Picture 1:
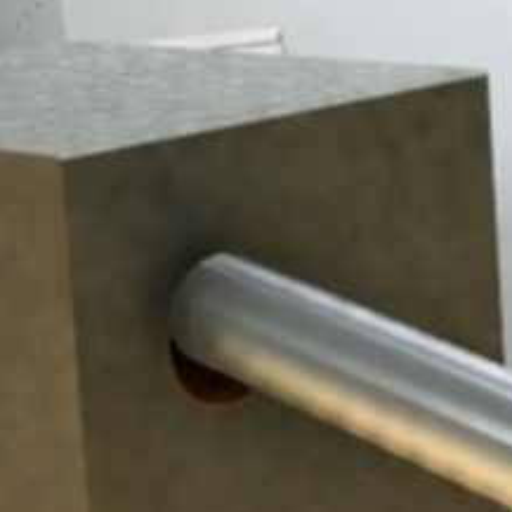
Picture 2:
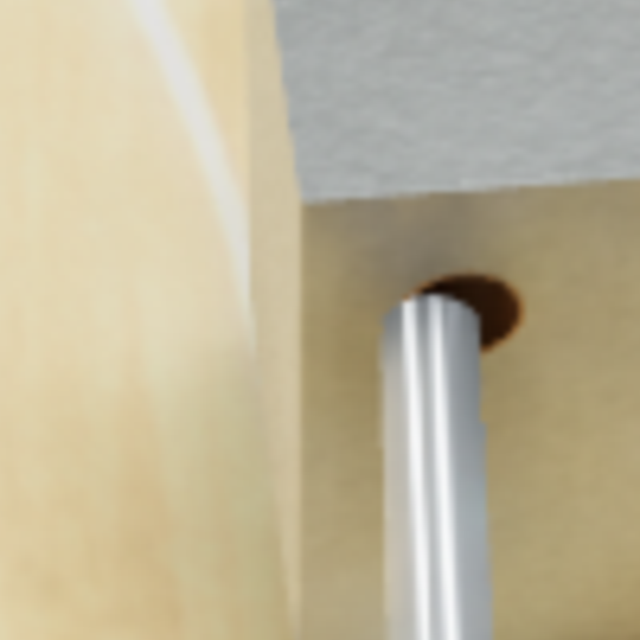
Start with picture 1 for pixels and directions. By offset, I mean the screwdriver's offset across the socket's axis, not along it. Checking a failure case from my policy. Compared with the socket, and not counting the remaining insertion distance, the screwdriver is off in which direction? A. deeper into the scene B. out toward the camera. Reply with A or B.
B
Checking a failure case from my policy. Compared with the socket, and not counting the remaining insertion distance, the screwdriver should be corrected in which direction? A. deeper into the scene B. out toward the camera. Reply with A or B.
A
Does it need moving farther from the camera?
Yes.
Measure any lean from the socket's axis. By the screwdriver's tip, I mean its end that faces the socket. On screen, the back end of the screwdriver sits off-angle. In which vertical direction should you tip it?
Up
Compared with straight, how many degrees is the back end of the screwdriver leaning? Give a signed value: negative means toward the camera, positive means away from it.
-3°
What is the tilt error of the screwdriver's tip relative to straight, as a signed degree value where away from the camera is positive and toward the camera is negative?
+3°
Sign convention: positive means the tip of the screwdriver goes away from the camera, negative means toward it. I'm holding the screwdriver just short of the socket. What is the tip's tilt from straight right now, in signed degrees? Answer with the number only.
3
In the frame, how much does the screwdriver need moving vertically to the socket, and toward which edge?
2.0 mm, toward the bottom edge
